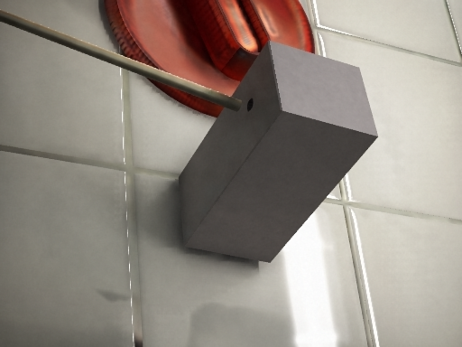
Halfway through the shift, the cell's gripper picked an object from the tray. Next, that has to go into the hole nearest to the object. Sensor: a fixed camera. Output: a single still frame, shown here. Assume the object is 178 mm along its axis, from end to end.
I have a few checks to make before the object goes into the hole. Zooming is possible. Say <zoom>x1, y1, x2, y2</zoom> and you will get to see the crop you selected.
<zoom>160, 40, 280, 160</zoom>
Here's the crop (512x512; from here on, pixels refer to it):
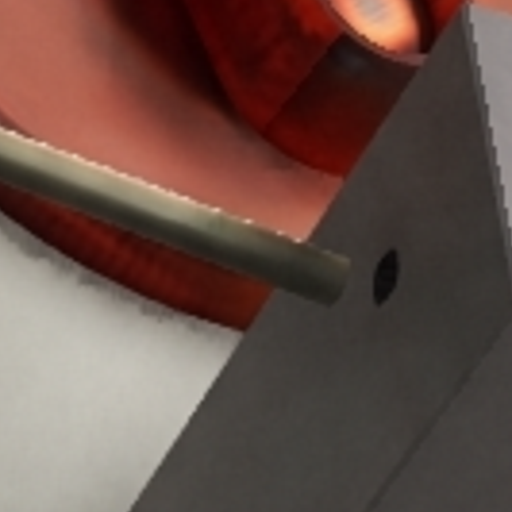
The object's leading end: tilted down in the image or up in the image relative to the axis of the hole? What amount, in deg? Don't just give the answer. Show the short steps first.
Leading end at (338, 282)
20 mm back along its center line: (141, 208)
If it were straight, that would be at (139, 229)
The difference has a component of 21.6 px up in the image
At about 11.17 px/mm, that's 21.6 / 11.17 = 1.9 mm
Its back end leans asin(1.9 / 20) = 5° that way, so its leading end points down in the image
So: down, 5°
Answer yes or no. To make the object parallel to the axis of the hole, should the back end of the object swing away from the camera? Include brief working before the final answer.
Leading end at (338, 282)
20 mm back along its center line: (141, 208)
If it were straight, that would be at (139, 229)
The difference has a component of 4.6 px away from the camera
At about 3.73 px/mm, that's 4.6 / 3.73 = 1.2 mm
Its back end leans asin(1.2 / 20) = 3° that way, so its leading end points toward the camera
So: no
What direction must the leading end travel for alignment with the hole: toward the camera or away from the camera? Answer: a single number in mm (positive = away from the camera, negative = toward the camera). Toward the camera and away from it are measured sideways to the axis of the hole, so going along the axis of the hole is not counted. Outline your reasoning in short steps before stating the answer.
Leading end at (338, 282), hole at (385, 277)
Gap along the axis ≈ 3.5 mm
Pushed straight in, it lands at (372, 292)
Its miss has a component of 9.1 px away from the camera
Scale that way ≈ 4.3 px/mm
Offset = 9.1 / 4.3 = 2.1 mm
So: -2.1
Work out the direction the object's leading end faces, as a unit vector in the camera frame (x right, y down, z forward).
[0.89, 0.31, 0.34]
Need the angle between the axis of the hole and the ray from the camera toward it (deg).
67°
